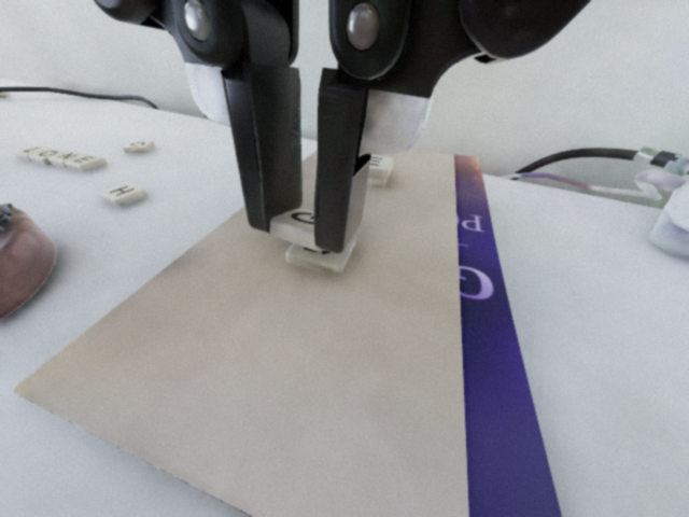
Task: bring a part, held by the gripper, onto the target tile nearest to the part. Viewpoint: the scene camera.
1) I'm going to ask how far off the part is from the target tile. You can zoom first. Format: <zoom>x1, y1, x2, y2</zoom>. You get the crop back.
<zoom>250, 180, 420, 350</zoom>
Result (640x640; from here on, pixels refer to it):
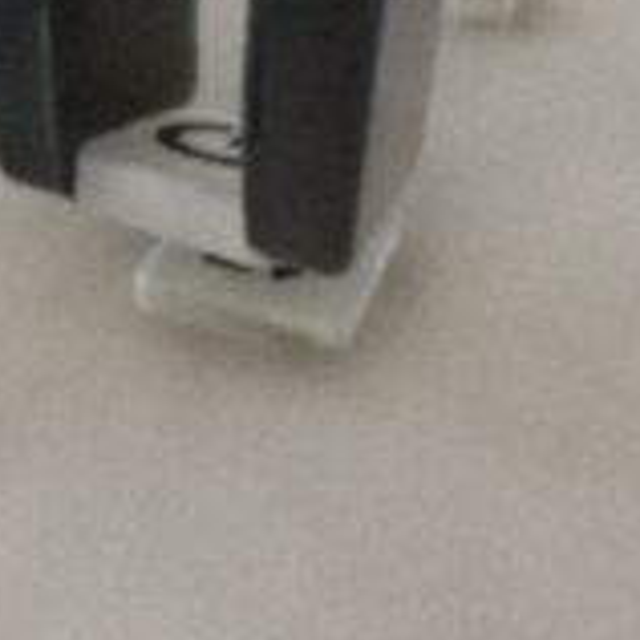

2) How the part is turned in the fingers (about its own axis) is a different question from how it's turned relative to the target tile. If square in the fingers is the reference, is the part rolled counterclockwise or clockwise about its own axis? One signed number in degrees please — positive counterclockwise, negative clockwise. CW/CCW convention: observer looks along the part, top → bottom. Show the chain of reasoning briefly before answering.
Across its bottom, its midline runs from (125,173) to (319,238)
Square in the fingers, that would run from (116,176) to (325,233)
So it's rolled about 8° clockwise
Answer: -8

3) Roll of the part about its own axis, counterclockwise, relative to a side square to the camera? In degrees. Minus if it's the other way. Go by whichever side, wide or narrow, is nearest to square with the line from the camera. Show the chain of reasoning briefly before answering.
Across its bottom, its midline runs from (125,173) to (319,238)
Square to the camera, that would run from (100,189) to (331,218)
So it's rolled about 31° clockwise
Answer: -31

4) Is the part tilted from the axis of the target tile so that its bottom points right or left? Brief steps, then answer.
Bottom at (218,204)
10 mm back along its center line: (231,85)
If it were straight, that would be at (210,98)
The difference has a component of 21.3 px right
At about 12.97 px/mm, that's 21.3 / 12.97 = 1.6 mm
Its top leans asin(1.6 / 10) = 9° that way, so its bottom points left
Answer: Left

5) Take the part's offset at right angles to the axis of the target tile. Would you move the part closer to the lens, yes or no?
No

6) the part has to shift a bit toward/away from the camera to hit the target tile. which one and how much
away, 2.7 mm

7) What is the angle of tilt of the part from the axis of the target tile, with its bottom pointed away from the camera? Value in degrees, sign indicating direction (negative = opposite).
-16

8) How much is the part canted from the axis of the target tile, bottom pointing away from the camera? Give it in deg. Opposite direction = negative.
-16

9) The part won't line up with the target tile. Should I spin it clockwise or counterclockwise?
Spin it 8° counterclockwise.

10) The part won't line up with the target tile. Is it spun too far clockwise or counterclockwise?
It's spun 8° too far clockwise.

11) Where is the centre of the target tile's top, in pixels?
(273,236)

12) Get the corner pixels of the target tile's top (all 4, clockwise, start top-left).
(221,158), (406,200), (338,333), (125,276)

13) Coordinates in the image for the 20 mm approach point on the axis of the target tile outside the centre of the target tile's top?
(268,30)

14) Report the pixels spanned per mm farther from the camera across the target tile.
6.9

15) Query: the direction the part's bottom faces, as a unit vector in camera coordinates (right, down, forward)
[-0.17, 0.90, 0.41]

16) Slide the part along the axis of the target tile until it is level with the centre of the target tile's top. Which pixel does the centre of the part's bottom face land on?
(222,257)

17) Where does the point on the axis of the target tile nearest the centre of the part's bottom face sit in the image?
(272,183)
